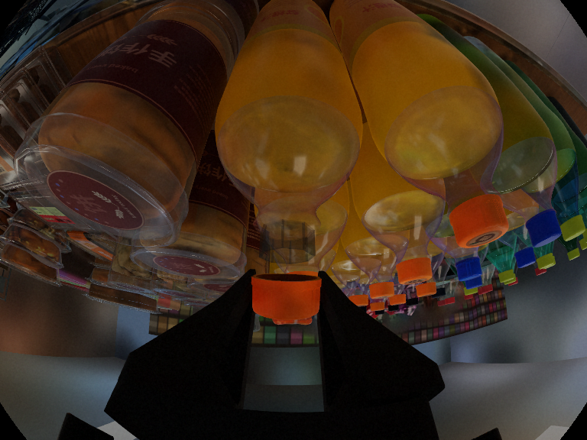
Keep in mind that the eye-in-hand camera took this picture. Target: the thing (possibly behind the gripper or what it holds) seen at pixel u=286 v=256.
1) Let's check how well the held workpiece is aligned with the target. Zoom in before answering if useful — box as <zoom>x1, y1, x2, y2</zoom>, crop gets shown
<zoom>230, 230, 330, 330</zoom>
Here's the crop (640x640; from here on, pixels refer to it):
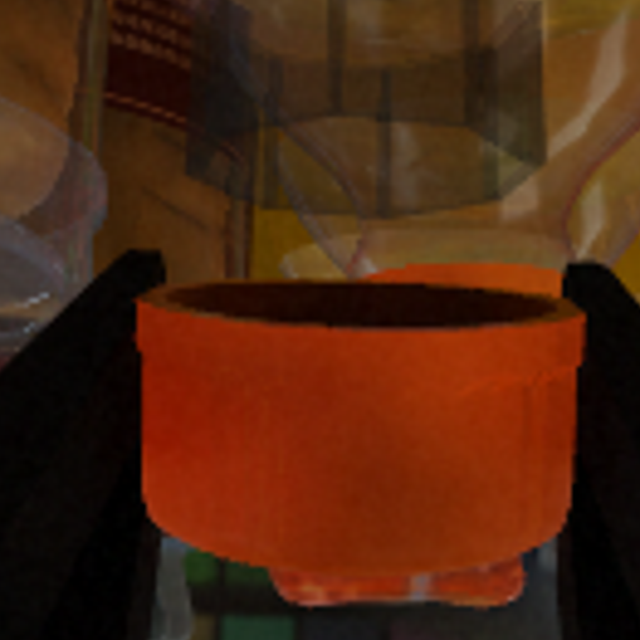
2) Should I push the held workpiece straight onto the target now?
Not yet. Tilt the held workpiece's back end 19° nearer to the camera, pivoting on its leading end. Then push it straight on.
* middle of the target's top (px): x=362, y=170
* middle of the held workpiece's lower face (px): x=361, y=301
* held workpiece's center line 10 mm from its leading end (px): x=357, y=440
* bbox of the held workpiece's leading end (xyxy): [135, 278, 587, 331]
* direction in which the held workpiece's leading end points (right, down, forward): [0.03, -0.99, 0.13]
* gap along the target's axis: 9.6 mm
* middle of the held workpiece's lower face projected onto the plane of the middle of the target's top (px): x=363, y=171
